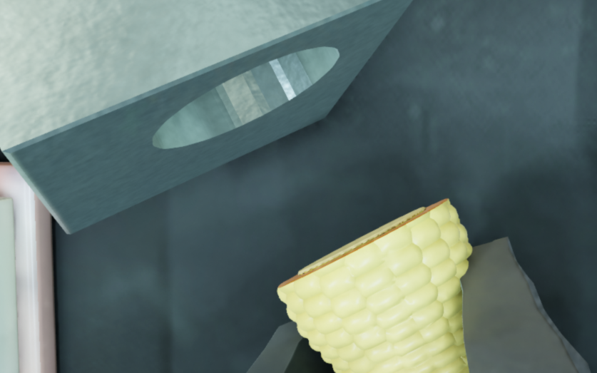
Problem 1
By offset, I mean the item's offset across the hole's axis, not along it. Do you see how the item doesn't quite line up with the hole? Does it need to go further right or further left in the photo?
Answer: It needs to go further left.

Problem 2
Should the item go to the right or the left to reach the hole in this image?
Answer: The left

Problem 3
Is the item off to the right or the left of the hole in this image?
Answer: The right

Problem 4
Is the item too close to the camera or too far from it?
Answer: Too far

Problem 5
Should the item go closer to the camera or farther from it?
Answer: Closer
